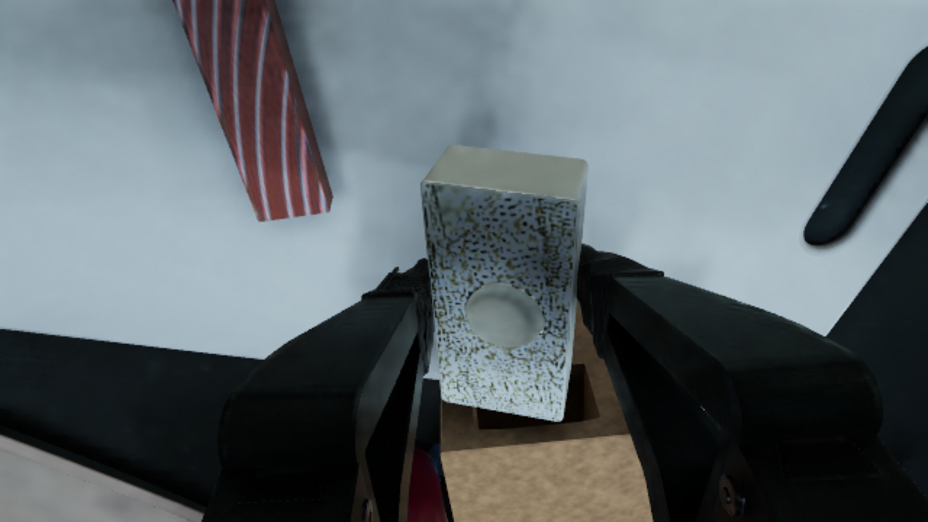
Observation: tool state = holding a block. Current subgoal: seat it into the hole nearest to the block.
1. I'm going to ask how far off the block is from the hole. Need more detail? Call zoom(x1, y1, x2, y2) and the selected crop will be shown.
zoom(290, 90, 670, 470)
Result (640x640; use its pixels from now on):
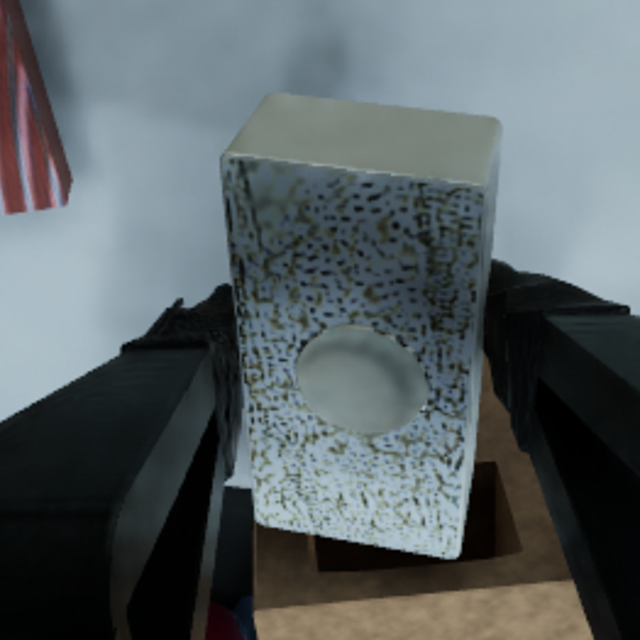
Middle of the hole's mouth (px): (408, 515)
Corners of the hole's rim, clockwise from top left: (305, 480), (495, 460), (524, 555), (310, 576)
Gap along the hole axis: 5 mm
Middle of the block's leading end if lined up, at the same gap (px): (407, 497)
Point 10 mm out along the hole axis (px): (405, 476)
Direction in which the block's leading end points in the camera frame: [0.05, 0.82, 0.56]
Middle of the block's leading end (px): (366, 497)

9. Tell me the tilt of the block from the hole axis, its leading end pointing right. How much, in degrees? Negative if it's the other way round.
-4

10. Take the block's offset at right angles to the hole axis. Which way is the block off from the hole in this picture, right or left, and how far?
Left, 7 mm

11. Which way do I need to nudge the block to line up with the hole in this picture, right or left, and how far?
Right, 7 mm

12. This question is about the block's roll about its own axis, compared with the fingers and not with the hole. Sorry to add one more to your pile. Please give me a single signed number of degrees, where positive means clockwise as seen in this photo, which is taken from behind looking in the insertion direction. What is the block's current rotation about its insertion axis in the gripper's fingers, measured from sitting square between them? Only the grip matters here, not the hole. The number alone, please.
17

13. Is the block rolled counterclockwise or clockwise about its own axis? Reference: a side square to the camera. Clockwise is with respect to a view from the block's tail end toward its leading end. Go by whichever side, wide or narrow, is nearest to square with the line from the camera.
Clockwise

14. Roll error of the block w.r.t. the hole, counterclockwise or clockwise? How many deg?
17° clockwise

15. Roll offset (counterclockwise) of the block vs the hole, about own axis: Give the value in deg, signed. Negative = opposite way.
-17
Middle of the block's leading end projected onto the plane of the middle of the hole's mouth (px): (368, 515)
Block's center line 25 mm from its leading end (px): (366, 392)
